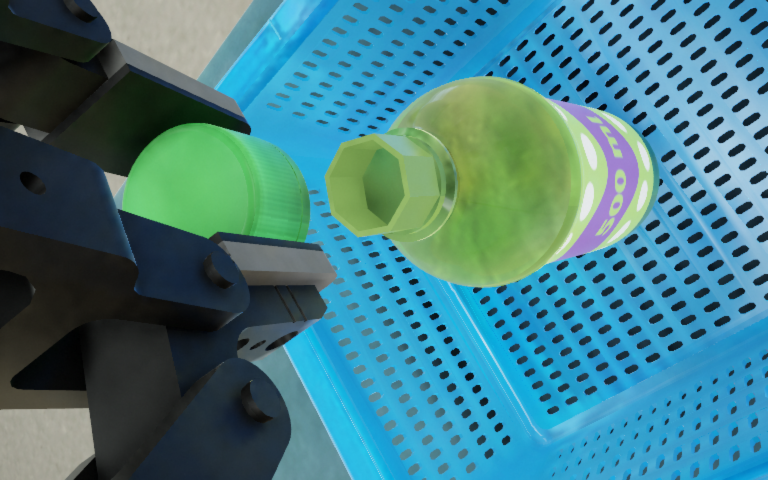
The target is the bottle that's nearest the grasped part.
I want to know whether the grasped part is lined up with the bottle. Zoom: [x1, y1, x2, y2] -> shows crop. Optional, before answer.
[0, 0, 460, 460]
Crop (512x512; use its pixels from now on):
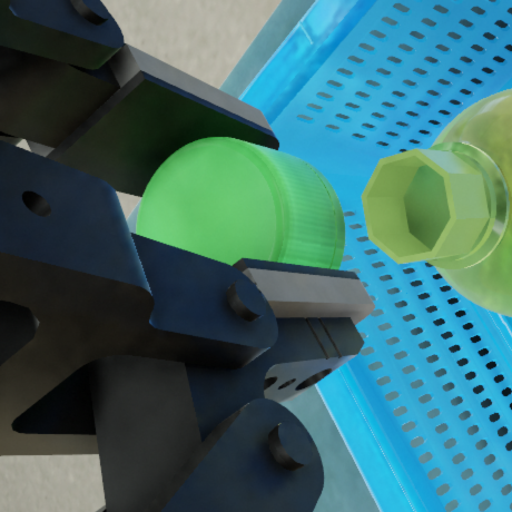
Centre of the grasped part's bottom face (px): x=270, y=238
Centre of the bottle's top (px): x=406, y=207
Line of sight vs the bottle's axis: 35 degrees
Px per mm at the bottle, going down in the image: 4.6
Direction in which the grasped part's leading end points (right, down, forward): [0.35, 0.06, 0.93]
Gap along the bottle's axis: 36 mm
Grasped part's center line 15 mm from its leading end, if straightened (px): x=203, y=242
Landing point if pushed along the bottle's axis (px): x=387, y=230

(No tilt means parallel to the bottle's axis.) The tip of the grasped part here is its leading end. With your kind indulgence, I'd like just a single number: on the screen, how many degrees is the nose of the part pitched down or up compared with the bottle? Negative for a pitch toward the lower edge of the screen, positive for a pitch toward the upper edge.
-8°

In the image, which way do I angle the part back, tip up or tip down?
Tip up

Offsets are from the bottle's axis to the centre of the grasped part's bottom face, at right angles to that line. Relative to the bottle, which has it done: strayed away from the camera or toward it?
away

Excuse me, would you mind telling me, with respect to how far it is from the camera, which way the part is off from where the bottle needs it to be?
Too far from the camera

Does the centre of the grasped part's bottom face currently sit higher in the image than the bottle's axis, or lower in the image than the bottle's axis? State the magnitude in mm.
Lower, 5 mm

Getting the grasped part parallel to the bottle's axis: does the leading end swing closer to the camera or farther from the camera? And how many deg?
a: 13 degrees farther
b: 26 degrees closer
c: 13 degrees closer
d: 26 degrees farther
c

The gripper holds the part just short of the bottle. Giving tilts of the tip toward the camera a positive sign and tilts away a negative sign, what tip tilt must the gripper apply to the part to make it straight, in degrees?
+13°
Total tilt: 15 degrees
